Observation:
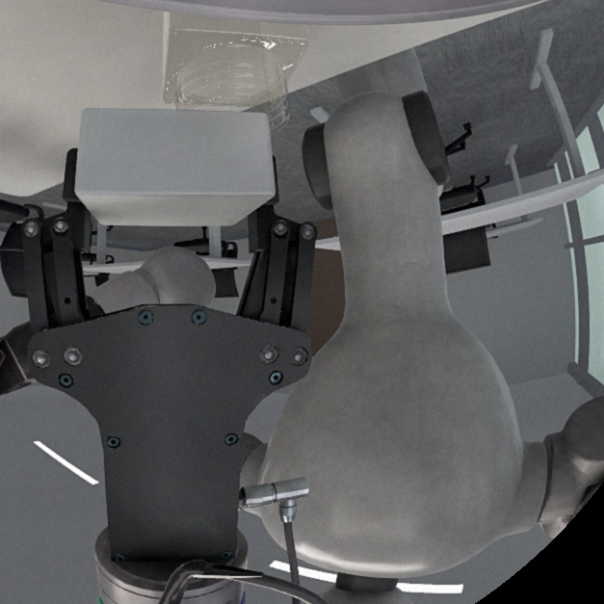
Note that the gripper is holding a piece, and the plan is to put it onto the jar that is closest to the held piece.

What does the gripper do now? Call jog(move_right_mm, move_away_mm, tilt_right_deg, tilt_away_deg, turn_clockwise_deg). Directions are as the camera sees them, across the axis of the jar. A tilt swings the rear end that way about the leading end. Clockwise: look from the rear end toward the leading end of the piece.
jog(24.7, 11.3, 0, -2, 0)

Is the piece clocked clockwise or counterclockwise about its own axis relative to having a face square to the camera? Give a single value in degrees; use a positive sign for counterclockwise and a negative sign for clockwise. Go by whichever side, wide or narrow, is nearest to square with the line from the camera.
-3
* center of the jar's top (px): (234,123)
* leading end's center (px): (171,144)
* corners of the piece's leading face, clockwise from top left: (80,107), (270,112), (231,168), (102,166)
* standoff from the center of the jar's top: 12.5 mm
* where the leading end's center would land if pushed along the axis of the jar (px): (170,113)
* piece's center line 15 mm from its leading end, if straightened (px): (171,183)
